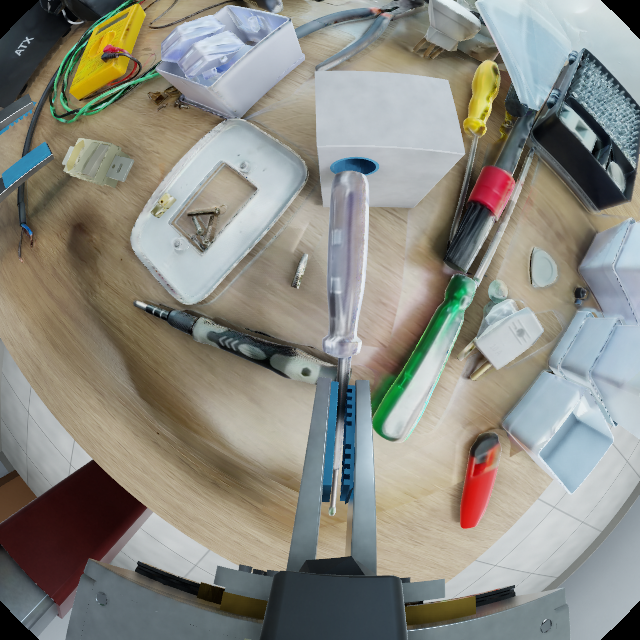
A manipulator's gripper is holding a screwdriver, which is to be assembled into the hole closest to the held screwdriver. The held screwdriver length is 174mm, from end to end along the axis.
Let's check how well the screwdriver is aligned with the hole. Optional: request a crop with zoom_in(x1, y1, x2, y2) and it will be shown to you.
zoom_in(250, 110, 470, 330)
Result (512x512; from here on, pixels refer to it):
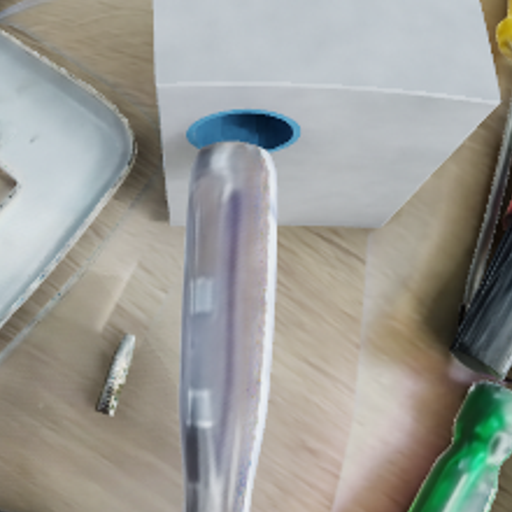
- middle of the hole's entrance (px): (243, 134)
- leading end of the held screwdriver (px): (233, 150)
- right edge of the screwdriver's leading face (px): (271, 152)
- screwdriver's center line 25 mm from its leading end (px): (229, 271)
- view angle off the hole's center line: 65°

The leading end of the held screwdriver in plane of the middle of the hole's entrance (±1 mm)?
no
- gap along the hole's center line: 4 mm
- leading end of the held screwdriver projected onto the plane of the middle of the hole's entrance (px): (232, 134)
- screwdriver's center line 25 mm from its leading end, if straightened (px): (239, 272)

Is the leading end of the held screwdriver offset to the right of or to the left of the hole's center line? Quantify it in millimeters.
2 mm left

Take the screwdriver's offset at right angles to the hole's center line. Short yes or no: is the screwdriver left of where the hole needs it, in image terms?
Yes
